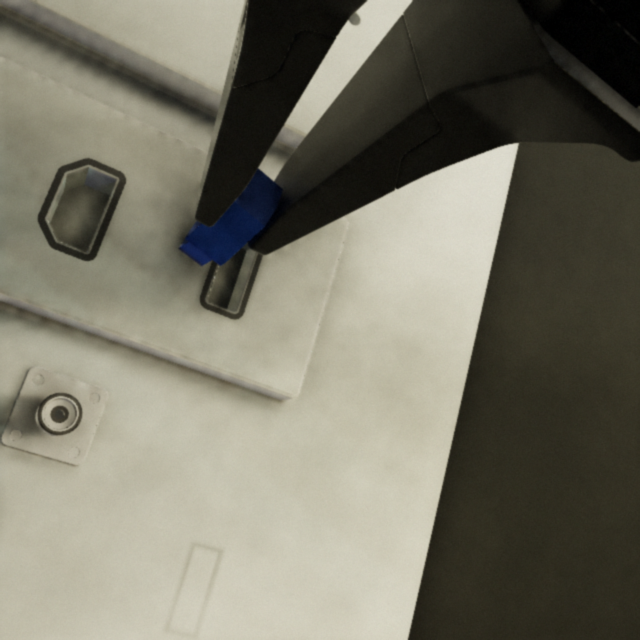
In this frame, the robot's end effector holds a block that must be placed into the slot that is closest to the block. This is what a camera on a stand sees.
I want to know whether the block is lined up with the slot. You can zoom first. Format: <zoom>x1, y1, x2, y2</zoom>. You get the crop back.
<zoom>70, 100, 360, 390</zoom>
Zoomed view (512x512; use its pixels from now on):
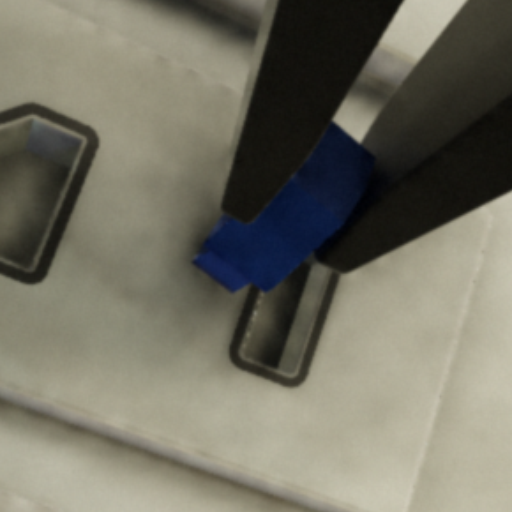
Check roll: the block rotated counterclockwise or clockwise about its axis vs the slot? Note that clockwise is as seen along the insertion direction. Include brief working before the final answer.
Across its leading end, its midline runs from (226, 209) to (266, 241)
Matched to the slot, that would run from (224, 214) to (269, 236)
So it's rolled about 14° clockwise
=> clockwise
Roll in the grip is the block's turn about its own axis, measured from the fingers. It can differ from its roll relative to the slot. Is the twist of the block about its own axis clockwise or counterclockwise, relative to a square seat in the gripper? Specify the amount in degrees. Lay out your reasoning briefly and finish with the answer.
Across its leading end, its midline runs from (226, 209) to (266, 241)
Square in the fingers, that would run from (224, 214) to (269, 237)
So it's rolled about 12° clockwise
=> 12° clockwise
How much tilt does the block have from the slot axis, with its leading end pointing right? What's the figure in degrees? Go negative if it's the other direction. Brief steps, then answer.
Leading end at (247, 225)
20 mm back along its center line: (311, 181)
If it were straight, that would be at (290, 178)
The difference has a component of 22.0 px right
At about 8.25 px/mm, that's 22.0 / 8.25 = 2.7 mm
Its rear end leans asin(2.7 / 20) = 8° that way, so its leading end points left
=> -8
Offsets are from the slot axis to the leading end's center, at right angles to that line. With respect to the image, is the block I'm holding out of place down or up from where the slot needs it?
up
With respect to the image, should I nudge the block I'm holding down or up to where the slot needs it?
down
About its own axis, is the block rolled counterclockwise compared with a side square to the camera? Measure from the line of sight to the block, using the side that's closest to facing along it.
yes
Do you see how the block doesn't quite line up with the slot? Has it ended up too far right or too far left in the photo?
It's ended up too far left.
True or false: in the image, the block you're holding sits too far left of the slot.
True
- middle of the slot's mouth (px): (289, 299)
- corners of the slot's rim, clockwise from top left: (286, 224), (336, 246), (293, 375), (240, 355)
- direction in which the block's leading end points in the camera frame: [-0.52, 0.15, 0.84]
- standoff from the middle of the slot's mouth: 3.0 mm
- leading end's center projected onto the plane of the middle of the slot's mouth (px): (241, 232)
